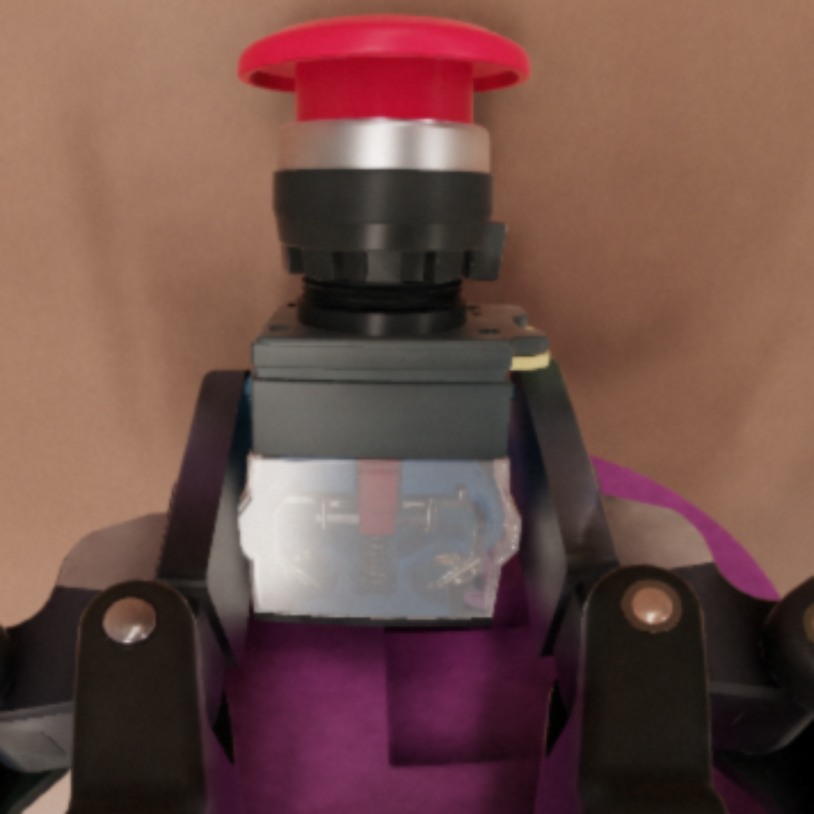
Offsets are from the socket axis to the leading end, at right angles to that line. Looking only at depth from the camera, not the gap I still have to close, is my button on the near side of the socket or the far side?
It's on the far side.
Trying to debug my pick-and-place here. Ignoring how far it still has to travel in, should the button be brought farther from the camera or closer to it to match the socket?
Closer
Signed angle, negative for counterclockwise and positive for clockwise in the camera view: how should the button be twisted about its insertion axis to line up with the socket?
-3.1°
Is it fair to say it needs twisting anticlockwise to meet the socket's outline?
Yes
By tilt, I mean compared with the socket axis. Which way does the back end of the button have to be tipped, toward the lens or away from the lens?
Toward the lens
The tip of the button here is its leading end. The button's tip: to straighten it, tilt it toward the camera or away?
Away, by 22.6°.
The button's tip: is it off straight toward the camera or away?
Toward, by 22.6°.
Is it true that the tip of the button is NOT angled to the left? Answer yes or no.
yes
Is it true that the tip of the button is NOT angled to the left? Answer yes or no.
yes
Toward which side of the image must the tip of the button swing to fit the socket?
Left
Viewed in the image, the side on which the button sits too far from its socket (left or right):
Left
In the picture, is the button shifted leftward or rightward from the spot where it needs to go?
It's shifted leftward.
